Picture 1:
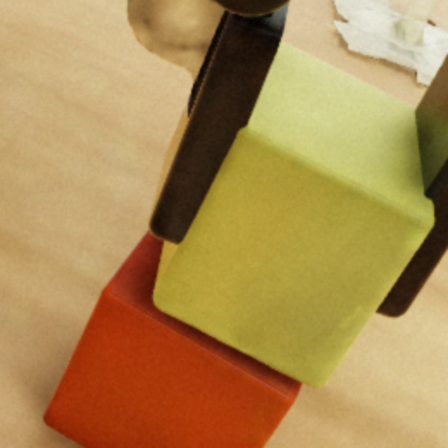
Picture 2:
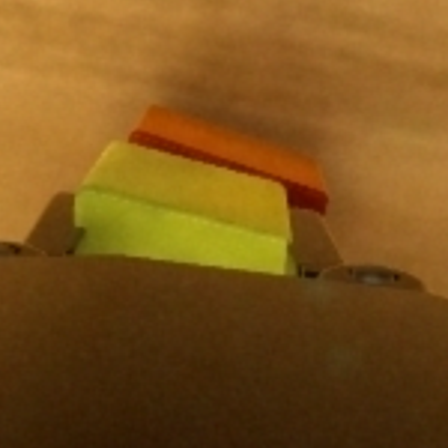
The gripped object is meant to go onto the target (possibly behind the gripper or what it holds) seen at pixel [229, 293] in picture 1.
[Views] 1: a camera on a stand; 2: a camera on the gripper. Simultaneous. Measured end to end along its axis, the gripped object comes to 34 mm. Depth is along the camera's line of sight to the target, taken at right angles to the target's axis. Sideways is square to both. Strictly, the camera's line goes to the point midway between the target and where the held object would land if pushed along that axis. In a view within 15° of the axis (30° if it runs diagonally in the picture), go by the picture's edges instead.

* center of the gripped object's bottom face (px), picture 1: [242, 289]
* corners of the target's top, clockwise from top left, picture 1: [172, 197], [344, 297], [294, 404], [100, 289]
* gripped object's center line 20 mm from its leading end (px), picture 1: [295, 193]
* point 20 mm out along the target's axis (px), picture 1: [282, 200]
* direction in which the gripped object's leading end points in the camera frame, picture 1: [-0.35, 0.72, 0.60]
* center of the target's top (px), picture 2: [202, 245]
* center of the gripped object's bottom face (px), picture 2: [191, 249]
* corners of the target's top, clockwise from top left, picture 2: [132, 126], [332, 195], [270, 361], [76, 293]
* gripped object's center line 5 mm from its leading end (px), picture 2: [189, 258]
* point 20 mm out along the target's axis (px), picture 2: [196, 280]
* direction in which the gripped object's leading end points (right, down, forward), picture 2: [0.07, -0.17, 0.98]
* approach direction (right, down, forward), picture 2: [0.08, -0.16, 0.98]
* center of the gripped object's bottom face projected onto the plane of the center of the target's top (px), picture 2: [191, 247]
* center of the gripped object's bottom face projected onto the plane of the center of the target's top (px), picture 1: [239, 295]

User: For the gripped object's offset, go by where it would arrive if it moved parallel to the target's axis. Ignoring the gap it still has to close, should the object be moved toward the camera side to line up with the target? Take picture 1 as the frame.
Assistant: Yes

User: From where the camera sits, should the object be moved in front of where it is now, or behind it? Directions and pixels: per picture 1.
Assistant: in front

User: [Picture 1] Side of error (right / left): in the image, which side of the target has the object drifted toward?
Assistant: Right

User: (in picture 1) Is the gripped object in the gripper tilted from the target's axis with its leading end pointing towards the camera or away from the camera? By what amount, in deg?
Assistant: 1° towards
